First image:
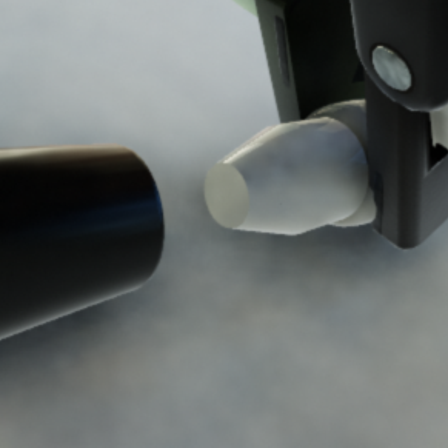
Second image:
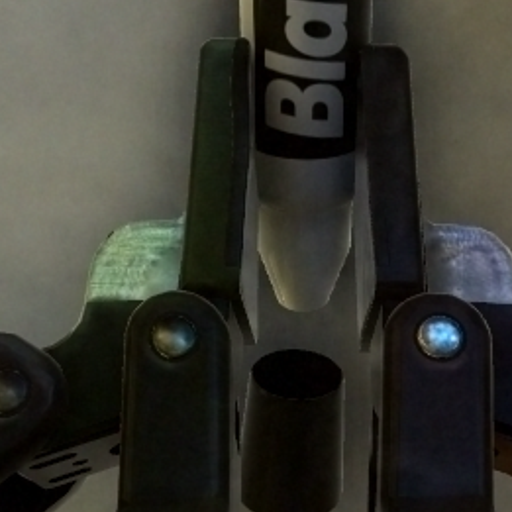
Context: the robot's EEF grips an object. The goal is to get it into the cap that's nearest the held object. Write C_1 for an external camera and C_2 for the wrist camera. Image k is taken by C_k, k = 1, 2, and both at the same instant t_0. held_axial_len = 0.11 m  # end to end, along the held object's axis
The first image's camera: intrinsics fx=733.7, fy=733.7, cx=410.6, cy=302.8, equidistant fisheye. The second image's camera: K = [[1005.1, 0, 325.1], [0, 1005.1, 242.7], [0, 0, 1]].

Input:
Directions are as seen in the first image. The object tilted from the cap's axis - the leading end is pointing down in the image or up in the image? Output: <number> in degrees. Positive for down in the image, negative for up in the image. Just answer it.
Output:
4.5
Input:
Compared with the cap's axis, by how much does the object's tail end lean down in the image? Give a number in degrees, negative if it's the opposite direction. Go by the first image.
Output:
-4.5
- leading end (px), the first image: (226, 195)
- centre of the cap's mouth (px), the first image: (122, 216)
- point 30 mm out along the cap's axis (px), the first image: (311, 184)
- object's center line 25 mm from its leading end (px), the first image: (355, 162)
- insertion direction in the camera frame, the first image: [-0.57, 0.23, -0.79]
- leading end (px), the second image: (303, 297)
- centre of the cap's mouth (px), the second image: (297, 373)
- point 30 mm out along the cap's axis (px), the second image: (309, 207)
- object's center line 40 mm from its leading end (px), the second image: (305, 53)
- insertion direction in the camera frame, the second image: [-0.07, 0.90, 0.44]
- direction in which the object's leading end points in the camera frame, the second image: [-0.02, 0.87, 0.49]
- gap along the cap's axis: 15 mm
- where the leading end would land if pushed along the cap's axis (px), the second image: (297, 375)
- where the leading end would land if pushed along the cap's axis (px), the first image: (124, 213)
